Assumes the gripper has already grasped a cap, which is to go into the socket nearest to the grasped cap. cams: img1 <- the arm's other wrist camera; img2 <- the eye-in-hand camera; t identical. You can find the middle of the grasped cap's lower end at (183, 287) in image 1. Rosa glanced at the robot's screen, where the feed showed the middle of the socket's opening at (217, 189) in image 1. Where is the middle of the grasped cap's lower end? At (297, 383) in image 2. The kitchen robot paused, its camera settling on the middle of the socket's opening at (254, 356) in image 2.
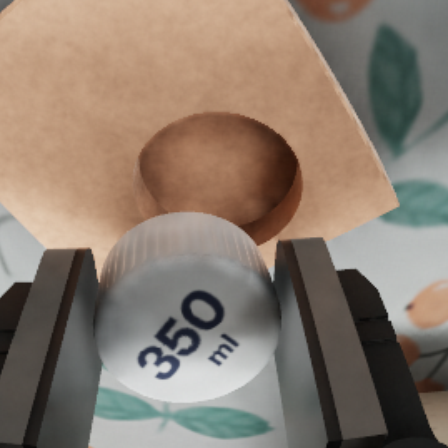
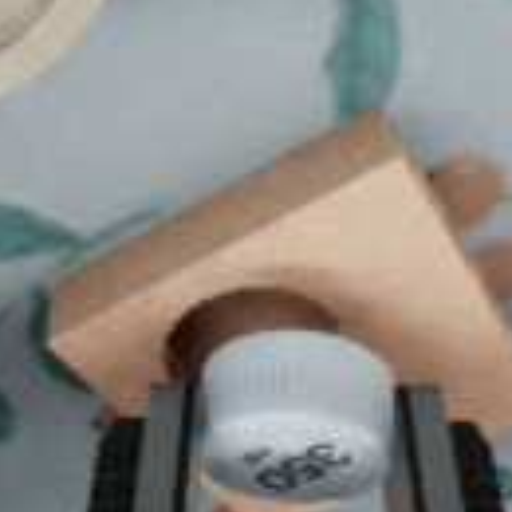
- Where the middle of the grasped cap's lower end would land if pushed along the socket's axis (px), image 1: (190, 230)
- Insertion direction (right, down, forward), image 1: [0.16, -0.57, 0.81]
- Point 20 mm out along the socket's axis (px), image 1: (214, 262)
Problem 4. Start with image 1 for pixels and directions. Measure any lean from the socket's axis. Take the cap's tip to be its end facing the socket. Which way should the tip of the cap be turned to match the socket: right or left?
Right
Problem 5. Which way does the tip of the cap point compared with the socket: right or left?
Left
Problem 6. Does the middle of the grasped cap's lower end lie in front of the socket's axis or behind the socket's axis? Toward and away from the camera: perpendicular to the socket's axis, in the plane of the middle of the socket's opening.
Behind
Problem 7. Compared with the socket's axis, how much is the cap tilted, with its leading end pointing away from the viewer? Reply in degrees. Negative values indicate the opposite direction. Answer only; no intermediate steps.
13
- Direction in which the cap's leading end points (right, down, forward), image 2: [0.07, -0.75, 0.65]
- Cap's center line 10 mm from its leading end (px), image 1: (187, 321)
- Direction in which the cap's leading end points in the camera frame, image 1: [0.04, -0.38, 0.93]
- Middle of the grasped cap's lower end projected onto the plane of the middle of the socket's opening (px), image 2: (288, 314)
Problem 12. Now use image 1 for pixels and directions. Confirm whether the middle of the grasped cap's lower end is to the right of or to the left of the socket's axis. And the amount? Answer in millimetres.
4.7 mm left
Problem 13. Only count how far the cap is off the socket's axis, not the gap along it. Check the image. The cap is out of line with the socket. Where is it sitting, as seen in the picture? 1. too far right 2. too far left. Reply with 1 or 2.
2
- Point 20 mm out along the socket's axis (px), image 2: (263, 445)
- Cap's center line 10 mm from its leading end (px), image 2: (294, 439)
